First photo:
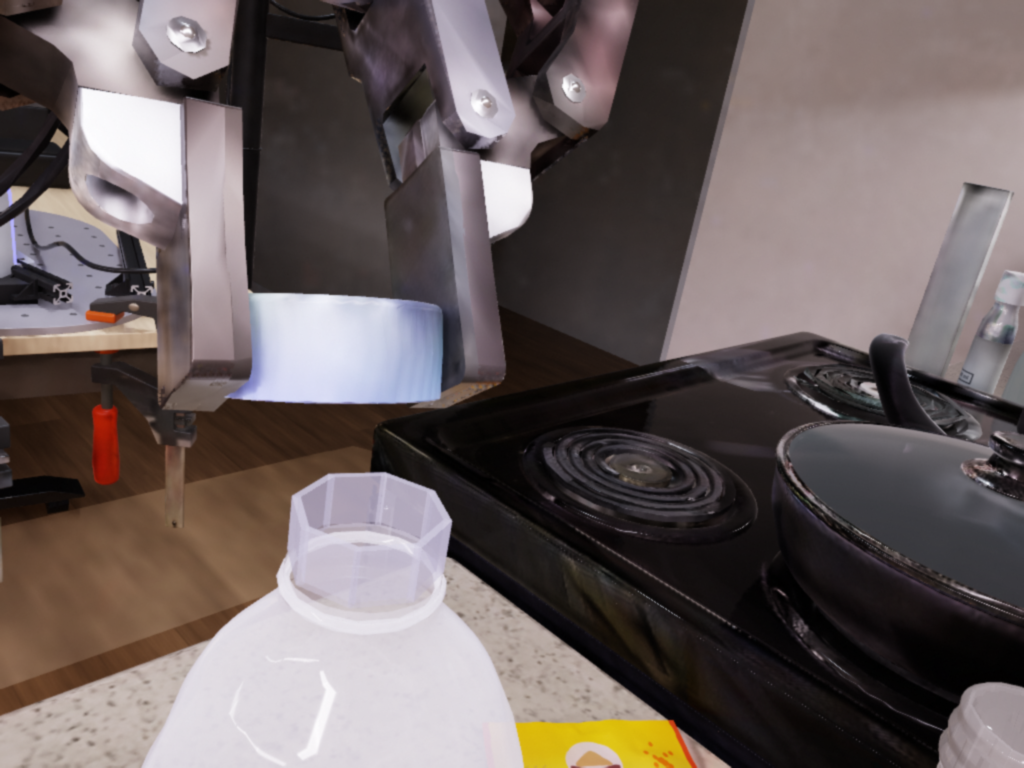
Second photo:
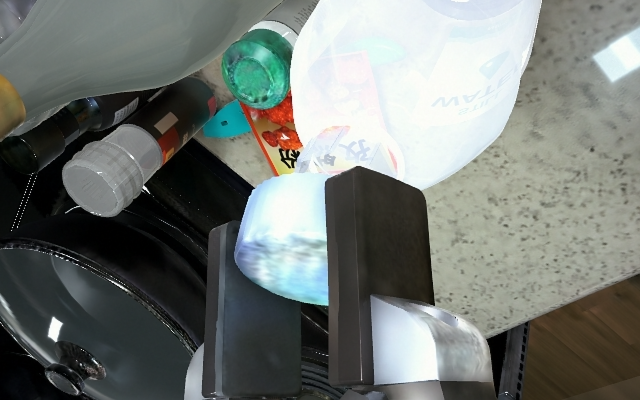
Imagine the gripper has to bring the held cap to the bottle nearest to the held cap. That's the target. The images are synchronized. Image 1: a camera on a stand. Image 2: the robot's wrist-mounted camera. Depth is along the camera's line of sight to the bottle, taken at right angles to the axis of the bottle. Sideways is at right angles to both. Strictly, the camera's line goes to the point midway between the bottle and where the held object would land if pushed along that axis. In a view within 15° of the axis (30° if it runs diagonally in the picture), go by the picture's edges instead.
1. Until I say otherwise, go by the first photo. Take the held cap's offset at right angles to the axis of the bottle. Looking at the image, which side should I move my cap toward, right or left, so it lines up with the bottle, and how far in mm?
Right, 8.9 mm

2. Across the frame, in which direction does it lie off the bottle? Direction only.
left

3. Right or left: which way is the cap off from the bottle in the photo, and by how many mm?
Left, 8.9 mm

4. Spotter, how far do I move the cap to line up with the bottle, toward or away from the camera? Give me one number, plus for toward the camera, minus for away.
-11.4 mm

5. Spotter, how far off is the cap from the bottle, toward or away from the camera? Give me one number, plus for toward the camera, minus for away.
+11.4 mm

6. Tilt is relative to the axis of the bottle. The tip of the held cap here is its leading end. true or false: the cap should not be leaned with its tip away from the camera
false

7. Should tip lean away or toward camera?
away

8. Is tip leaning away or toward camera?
toward

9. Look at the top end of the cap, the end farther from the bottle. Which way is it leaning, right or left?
Left
